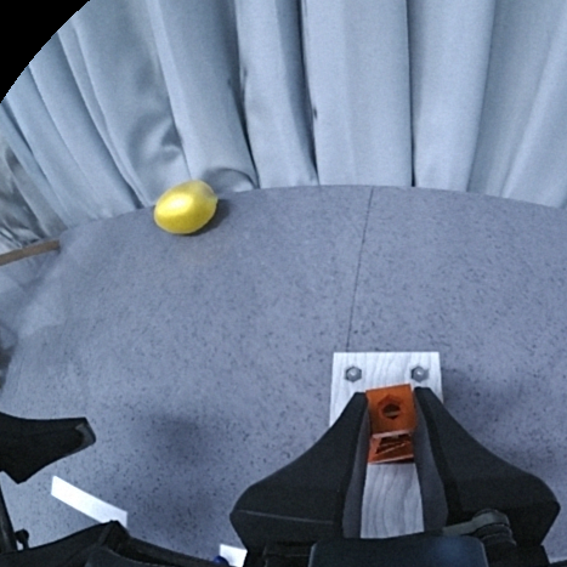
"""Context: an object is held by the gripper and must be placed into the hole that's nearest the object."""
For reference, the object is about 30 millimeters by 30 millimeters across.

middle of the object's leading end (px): (390, 429)
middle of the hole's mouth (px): (386, 430)
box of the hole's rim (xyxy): [353, 399, 420, 463]
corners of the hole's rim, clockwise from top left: (354, 399), (418, 399), (420, 462), (353, 463)
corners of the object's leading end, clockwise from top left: (355, 404), (415, 395), (427, 454), (364, 464)
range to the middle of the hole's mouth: 15.9 cm
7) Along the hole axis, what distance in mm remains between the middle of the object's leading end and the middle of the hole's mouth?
Can't tell exactly from nearly end-on: roughly 0 to 5 mm. A side view would settle it.
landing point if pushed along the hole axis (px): (390, 429)
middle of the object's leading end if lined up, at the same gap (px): (386, 430)
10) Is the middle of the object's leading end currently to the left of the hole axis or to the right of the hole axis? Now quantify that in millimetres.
2 mm right
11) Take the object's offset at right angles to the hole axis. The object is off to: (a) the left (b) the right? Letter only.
b
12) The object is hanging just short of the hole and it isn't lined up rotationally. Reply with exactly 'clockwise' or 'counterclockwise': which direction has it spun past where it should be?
counterclockwise
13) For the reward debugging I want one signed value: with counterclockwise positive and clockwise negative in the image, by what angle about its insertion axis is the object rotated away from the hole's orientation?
9°
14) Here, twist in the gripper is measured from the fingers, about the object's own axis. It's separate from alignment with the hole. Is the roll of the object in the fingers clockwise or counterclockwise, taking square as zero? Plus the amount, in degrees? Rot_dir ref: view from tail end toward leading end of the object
9° counterclockwise
